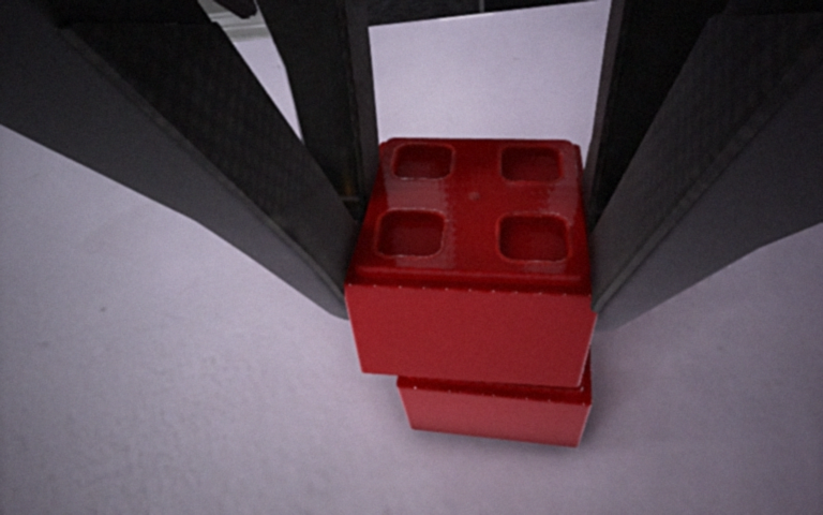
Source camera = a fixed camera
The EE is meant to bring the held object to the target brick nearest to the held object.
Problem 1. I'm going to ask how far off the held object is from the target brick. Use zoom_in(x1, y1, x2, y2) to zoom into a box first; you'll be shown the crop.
zoom_in(270, 80, 700, 510)
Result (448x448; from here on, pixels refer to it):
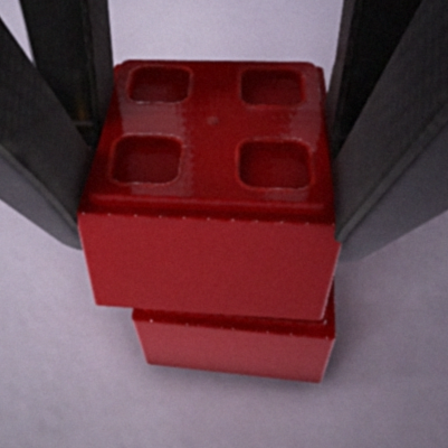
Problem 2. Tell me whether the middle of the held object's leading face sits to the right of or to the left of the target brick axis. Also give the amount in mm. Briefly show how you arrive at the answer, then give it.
Lower end at (210, 227), target brick at (236, 236)
Gap along the axis ≈ 6.7 mm
Pushed straight on, it lands at (212, 250)
Its miss has a component of 25.0 px to the left
Scale that way ≈ 6.16 px/mm
Offset = 25.0 / 6.16 = 4.1 mm
So: 4.1 mm left
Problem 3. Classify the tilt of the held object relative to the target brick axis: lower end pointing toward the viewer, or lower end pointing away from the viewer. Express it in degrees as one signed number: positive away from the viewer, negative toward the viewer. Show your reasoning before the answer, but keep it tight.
If it were straight, the held object would be seen about 33° from end-on
It's seen about 41° from end-on
Its upper end leans 41 - 33 = 8° away from the viewer, so its lower end points toward the viewer
So: -8
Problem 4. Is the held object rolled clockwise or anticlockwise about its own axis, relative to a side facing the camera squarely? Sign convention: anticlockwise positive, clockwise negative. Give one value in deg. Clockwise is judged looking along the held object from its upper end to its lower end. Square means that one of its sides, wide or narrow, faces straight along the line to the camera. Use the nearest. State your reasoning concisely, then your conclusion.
Across its lower end, its midline runs from (111, 222) to (314, 232)
Square to the camera, that would run from (111, 224) to (313, 229)
So it's rolled about 2° clockwise
So: -2
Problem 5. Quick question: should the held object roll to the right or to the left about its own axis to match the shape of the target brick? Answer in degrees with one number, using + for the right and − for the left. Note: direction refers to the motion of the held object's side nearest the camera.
-3
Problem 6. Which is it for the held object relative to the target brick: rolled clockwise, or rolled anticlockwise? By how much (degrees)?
3 deg anticlockwise
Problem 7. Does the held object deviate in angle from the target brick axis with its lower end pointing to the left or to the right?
Left
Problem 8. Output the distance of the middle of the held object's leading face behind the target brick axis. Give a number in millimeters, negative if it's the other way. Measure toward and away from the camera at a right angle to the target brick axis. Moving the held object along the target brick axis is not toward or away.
-2.5
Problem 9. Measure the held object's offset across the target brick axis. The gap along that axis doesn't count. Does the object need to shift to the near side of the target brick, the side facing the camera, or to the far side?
far
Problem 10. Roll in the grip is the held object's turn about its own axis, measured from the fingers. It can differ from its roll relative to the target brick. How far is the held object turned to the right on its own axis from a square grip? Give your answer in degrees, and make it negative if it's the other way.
+2
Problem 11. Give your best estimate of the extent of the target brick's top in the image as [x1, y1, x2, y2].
[137, 164, 328, 326]
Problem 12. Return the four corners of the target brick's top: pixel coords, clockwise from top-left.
(163, 164), (325, 172), (328, 326), (137, 308)
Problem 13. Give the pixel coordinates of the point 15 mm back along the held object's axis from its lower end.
(211, 154)
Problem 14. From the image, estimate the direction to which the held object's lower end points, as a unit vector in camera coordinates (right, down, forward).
[0.06, 0.71, 0.70]
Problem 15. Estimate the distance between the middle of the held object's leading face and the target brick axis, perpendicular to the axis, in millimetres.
4.8
